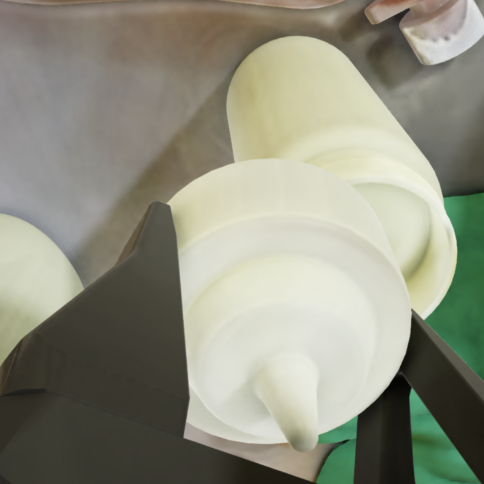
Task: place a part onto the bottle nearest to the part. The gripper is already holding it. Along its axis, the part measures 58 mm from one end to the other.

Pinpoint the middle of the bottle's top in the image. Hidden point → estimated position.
(364, 264)

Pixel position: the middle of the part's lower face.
(264, 272)

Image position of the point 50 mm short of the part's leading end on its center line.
(294, 433)

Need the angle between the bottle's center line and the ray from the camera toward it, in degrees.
29.9°

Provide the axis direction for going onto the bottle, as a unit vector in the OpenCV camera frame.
[-0.09, -0.35, 0.93]

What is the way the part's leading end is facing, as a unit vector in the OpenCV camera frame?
[-0.09, -0.41, 0.91]

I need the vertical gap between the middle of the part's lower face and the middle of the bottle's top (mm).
32 mm

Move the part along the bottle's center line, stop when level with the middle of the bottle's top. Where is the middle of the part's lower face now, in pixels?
(253, 212)

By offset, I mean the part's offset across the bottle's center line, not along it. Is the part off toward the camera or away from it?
toward

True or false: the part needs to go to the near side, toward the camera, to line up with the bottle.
False

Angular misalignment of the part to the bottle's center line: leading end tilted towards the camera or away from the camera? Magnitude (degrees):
towards, 3.3°

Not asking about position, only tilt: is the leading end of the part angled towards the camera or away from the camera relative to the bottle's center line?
towards
